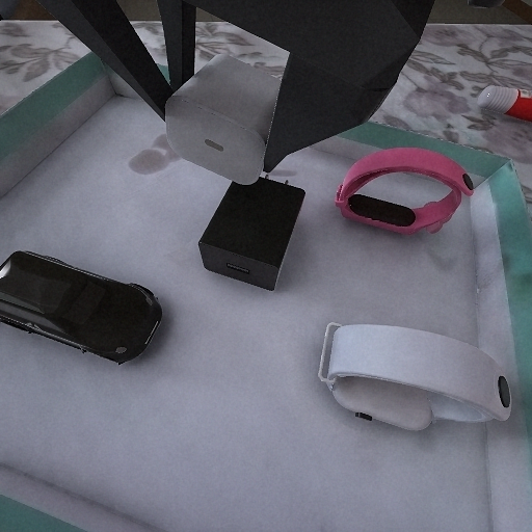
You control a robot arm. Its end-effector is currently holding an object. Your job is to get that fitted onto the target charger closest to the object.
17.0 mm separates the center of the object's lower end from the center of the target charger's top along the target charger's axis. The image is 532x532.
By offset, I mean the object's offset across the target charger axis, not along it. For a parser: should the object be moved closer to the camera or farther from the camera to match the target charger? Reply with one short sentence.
It should be moved closer to the camera.
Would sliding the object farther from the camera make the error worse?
Yes
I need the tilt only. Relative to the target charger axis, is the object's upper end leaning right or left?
right
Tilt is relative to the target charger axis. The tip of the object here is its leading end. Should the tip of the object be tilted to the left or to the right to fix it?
The tip should be tilted to the right.
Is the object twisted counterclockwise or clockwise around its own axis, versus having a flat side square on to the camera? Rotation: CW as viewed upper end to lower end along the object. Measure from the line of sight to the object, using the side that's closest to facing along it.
clockwise
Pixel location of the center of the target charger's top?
(255, 213)
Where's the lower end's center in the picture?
(228, 146)
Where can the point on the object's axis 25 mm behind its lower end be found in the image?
(237, 95)
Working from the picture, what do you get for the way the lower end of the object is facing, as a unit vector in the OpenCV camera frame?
[-0.26, 0.47, 0.84]
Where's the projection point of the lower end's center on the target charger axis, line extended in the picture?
(257, 188)
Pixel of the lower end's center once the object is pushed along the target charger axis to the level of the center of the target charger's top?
(230, 173)
